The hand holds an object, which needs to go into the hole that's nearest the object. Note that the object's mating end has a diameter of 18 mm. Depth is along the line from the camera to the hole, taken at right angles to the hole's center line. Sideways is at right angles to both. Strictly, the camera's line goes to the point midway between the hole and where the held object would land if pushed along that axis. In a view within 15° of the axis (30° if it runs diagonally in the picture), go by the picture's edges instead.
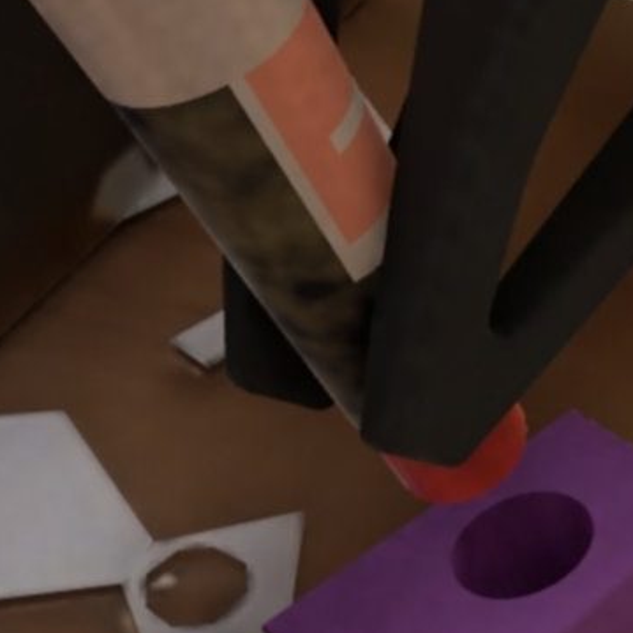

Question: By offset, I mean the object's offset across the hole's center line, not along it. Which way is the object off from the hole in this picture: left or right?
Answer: left

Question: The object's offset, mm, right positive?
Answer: -2.4 mm

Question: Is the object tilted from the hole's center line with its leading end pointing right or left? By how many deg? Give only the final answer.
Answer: Right, 6.6°

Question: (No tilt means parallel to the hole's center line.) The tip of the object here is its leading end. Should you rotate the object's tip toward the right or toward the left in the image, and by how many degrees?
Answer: Toward the left, 6.6°

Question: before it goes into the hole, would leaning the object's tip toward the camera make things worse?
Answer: no

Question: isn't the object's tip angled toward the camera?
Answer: no

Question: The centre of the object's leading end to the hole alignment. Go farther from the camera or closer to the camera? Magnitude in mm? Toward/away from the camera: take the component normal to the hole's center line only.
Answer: Closer, 4.6 mm

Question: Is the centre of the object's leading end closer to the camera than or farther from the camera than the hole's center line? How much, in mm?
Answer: Farther, 4.6 mm
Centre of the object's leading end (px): (464, 448)
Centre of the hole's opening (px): (522, 542)
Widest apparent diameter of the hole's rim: 149 px
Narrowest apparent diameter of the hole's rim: 98 px
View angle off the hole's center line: 48.6°
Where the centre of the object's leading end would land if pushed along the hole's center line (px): (496, 528)
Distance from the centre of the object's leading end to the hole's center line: 5.2 mm
